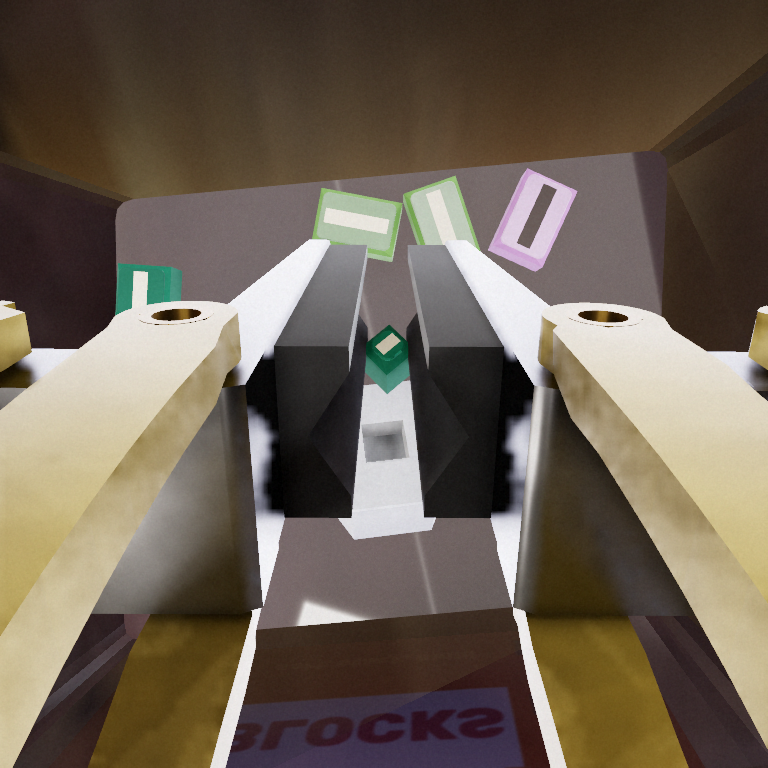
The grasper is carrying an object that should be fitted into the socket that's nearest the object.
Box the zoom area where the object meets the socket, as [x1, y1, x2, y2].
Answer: [300, 250, 550, 500]
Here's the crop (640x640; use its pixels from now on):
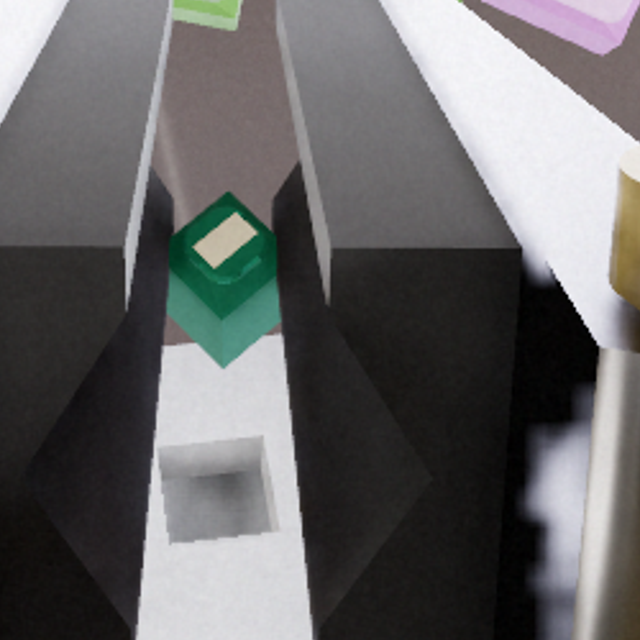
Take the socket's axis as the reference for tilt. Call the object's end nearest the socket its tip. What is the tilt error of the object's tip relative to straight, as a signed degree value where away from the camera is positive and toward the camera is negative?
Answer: +10°
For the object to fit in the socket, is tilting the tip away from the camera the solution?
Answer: No
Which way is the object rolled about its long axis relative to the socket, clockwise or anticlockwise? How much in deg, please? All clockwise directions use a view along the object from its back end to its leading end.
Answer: anticlockwise, 35°
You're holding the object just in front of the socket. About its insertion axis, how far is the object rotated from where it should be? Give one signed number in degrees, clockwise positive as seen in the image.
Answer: -35°
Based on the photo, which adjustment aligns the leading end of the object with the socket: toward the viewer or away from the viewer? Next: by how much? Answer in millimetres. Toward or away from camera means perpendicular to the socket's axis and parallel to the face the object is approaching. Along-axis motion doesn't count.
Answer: away, 1.7 mm
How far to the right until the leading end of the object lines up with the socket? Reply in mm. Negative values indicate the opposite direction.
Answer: -0.3
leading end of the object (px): [226, 307]
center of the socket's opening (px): [217, 488]
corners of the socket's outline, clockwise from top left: [156, 447], [263, 435], [280, 531], [169, 544]
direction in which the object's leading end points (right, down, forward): [0.01, 0.40, 0.92]
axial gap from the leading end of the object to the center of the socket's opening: 34.1 mm
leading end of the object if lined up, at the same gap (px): [222, 289]
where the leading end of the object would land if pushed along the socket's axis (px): [220, 503]
